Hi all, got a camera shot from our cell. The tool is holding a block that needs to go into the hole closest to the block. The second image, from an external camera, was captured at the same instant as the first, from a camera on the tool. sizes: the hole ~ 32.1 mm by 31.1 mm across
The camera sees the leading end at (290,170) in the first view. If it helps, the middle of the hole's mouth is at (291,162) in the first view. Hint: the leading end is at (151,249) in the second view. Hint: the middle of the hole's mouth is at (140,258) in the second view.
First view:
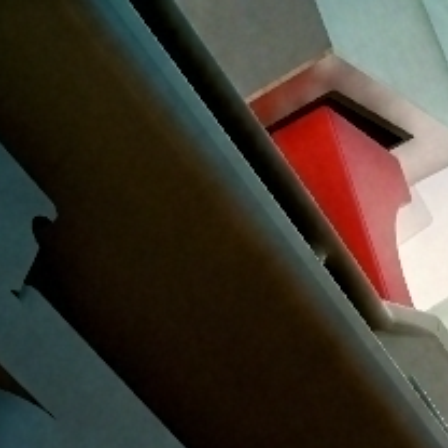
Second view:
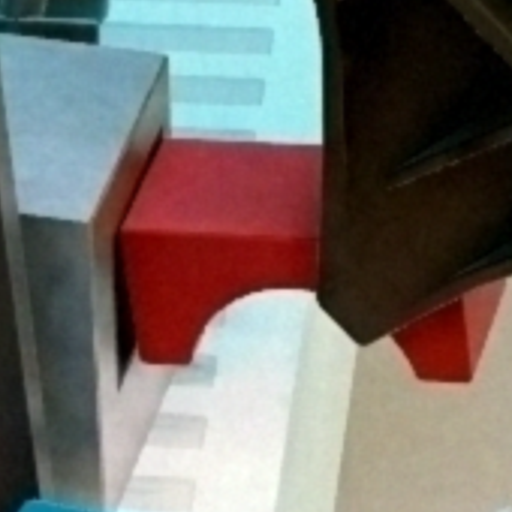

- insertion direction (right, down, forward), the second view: [-0.97, -0.14, 0.22]

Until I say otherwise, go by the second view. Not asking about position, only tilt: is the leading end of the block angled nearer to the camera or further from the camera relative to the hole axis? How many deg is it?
further, 4°

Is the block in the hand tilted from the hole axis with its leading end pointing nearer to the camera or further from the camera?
further
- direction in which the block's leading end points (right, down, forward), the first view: [-0.26, -0.91, 0.33]
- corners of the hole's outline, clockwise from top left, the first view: (169,188), (328,96), (404,139), (262,215)
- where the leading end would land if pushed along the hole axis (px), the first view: (286,160)

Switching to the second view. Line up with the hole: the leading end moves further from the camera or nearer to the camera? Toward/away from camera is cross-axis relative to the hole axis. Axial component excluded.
further

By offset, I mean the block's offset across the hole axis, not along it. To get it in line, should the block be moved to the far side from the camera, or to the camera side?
To the far side from the camera, 1.1 mm.

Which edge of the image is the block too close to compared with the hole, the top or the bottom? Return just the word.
top

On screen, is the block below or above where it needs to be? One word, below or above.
above
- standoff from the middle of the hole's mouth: 2.0 mm

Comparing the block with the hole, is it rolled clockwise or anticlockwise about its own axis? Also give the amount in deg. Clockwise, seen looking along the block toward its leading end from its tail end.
clockwise, 1°
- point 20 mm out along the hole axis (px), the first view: (328,266)
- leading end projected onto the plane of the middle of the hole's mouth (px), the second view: (140,248)

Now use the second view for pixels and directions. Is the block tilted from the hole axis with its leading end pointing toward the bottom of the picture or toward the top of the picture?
down

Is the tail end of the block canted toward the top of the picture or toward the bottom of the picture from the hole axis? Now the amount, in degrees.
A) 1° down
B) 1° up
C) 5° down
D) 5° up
D
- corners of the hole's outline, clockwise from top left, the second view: (160,135), (165,275), (119,381), (113,239)
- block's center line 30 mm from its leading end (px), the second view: (315,257)

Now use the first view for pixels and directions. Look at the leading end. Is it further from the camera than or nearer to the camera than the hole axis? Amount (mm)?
nearer, 1.9 mm

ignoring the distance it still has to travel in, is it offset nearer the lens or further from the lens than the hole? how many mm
nearer the lens, 1.9 mm
